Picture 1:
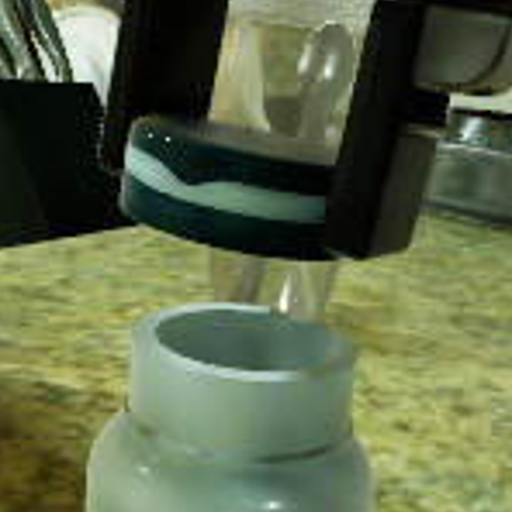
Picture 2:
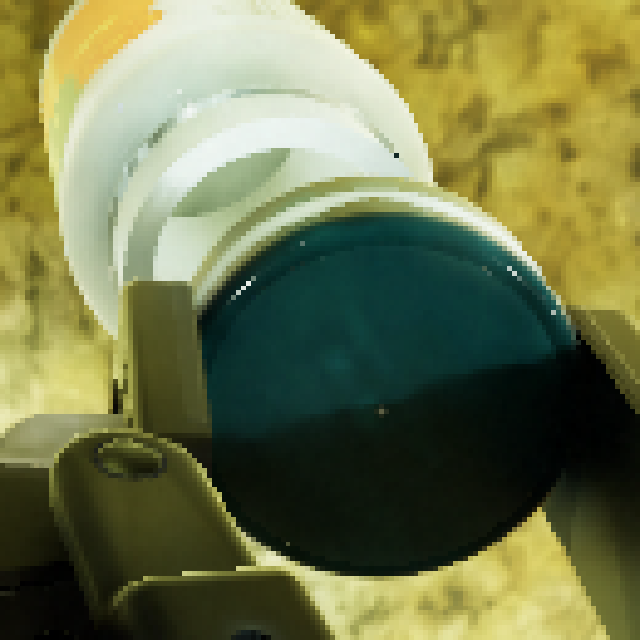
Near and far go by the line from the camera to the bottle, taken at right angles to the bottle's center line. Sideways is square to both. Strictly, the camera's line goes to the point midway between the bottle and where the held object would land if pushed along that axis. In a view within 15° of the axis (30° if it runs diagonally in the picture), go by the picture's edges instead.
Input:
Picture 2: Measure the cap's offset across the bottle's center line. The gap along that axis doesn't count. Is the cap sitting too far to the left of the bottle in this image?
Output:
No

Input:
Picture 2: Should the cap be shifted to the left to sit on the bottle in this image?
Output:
Yes

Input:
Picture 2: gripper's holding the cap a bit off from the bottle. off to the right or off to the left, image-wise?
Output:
to the right

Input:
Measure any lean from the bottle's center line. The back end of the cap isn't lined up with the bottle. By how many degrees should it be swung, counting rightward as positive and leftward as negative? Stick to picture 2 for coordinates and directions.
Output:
+5°

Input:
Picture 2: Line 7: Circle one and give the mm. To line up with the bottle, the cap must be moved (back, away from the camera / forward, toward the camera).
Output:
Forward, toward the camera, 5 mm

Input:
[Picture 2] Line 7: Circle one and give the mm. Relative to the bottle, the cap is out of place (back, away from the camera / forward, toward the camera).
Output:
Back, away from the camera, 5 mm

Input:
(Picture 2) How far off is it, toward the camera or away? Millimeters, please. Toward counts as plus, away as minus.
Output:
-5 mm
